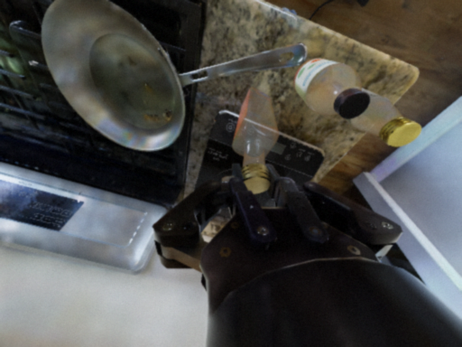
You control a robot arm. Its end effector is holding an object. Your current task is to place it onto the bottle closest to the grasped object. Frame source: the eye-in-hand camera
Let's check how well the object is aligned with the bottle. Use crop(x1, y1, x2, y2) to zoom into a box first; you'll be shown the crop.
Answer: crop(210, 110, 310, 210)
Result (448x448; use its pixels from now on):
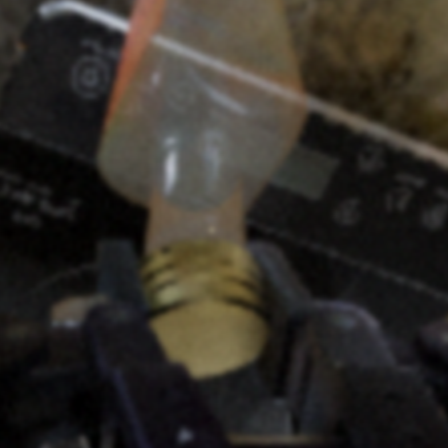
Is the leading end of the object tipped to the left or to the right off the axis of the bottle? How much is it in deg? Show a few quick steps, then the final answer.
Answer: Leading end at (192, 282)
10 mm back along its center line: (197, 317)
If it were straight, that would be at (191, 311)
The difference has a component of 6.1 px to the right
At about 4.53 px/mm, that's 6.1 / 4.53 = 1.3 mm
Its back end leans asin(1.3 / 10) = 7° that way, so its leading end points to the left
Final answer: Left, 7°
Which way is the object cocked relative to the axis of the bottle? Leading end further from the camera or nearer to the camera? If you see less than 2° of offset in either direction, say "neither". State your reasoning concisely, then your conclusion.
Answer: If it were straight, the object would be seen about 40° from end-on
It's seen about 52° from end-on
Its back end leans 52 - 40 = 12° further from the camera, so its leading end points nearer to the camera
Final answer: Nearer
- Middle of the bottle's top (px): (194, 271)
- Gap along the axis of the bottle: 6.4 mm
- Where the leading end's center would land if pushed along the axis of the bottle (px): (192, 265)
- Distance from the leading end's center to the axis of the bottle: 1.8 mm
